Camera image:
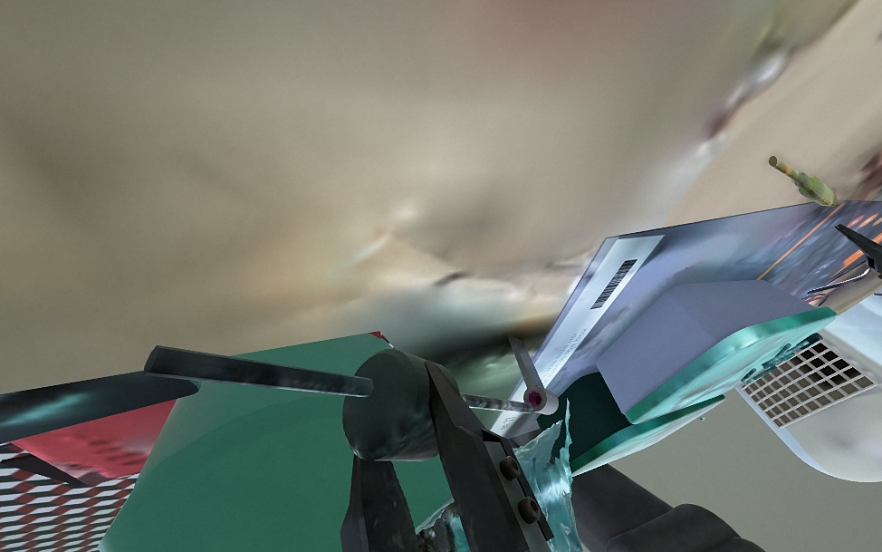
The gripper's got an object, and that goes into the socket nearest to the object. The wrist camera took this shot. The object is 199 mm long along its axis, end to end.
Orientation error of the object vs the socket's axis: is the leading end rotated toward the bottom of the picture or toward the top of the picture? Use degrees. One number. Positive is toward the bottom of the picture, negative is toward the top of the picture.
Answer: 0
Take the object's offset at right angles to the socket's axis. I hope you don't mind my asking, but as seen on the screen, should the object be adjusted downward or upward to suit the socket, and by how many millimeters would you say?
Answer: Upward, 7.3 mm
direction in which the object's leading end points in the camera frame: [0.61, 0.38, 0.69]
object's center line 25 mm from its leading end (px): (510, 403)
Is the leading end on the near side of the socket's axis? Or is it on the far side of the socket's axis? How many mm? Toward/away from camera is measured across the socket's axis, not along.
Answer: 2.2 mm to the far side
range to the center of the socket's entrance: 23.9 cm
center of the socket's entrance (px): (534, 398)
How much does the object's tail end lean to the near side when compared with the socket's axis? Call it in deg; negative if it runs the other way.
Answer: -2
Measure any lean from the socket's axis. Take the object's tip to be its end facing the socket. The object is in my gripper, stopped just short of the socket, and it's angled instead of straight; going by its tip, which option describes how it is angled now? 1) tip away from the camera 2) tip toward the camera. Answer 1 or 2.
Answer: 2
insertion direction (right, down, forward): [0.59, 0.38, 0.71]
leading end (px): (528, 408)
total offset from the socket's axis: 7.6 mm
